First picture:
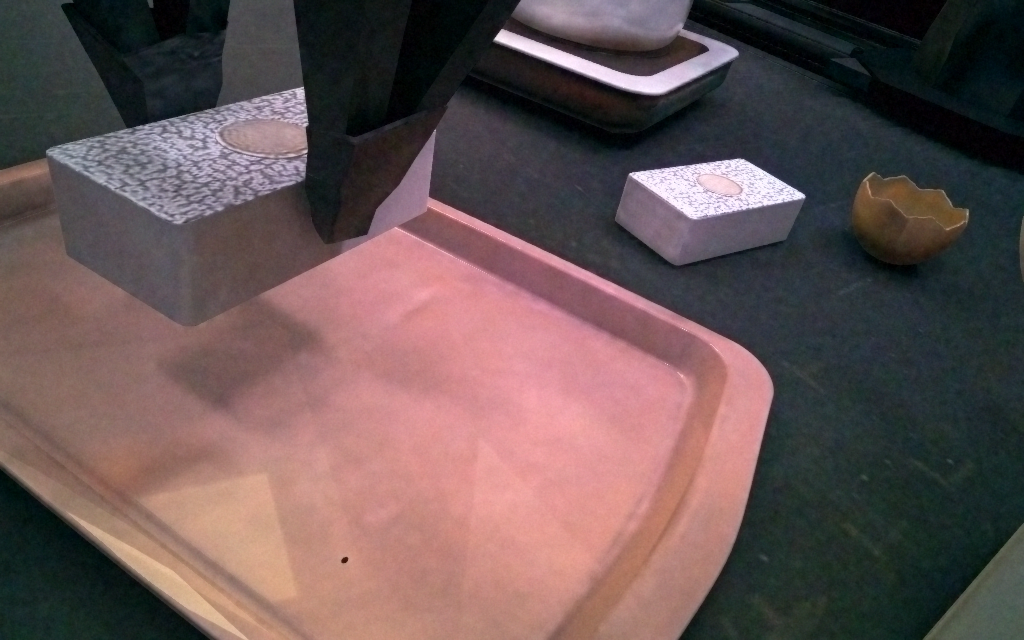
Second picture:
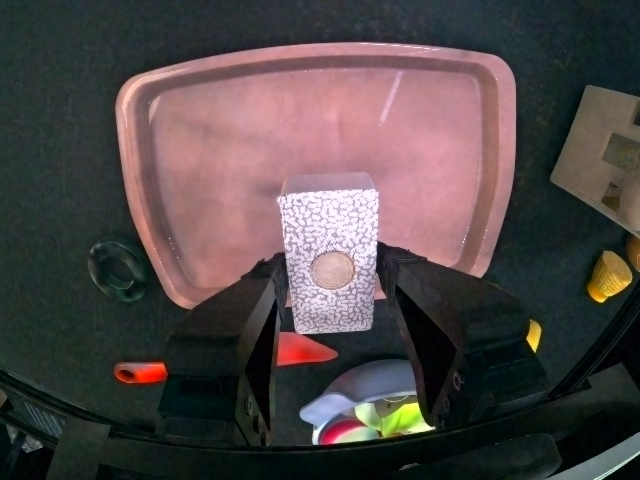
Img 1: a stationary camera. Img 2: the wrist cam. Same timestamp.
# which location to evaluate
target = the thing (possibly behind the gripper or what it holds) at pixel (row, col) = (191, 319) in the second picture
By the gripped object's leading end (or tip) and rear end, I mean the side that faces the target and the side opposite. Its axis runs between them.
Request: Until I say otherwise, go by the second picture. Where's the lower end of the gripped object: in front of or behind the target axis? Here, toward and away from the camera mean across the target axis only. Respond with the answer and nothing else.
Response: behind

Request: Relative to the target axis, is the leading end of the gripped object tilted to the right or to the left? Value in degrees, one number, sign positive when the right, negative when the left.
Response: +2

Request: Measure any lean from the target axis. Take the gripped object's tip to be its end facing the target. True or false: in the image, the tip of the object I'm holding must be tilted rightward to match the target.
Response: False
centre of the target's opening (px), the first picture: (310, 310)
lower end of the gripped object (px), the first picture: (269, 228)
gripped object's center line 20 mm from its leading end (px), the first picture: (266, 142)
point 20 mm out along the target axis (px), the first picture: (312, 245)
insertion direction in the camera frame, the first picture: [-0.19, 0.80, 0.57]
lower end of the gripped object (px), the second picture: (329, 246)
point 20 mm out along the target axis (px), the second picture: (322, 206)
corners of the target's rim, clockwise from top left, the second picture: (116, 91), (502, 68), (474, 277), (172, 301)
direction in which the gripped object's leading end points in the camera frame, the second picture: [-0.03, -0.48, 0.87]
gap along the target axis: 31.3 mm
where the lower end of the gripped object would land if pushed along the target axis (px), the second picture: (324, 217)
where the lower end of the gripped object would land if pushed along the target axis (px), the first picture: (269, 339)
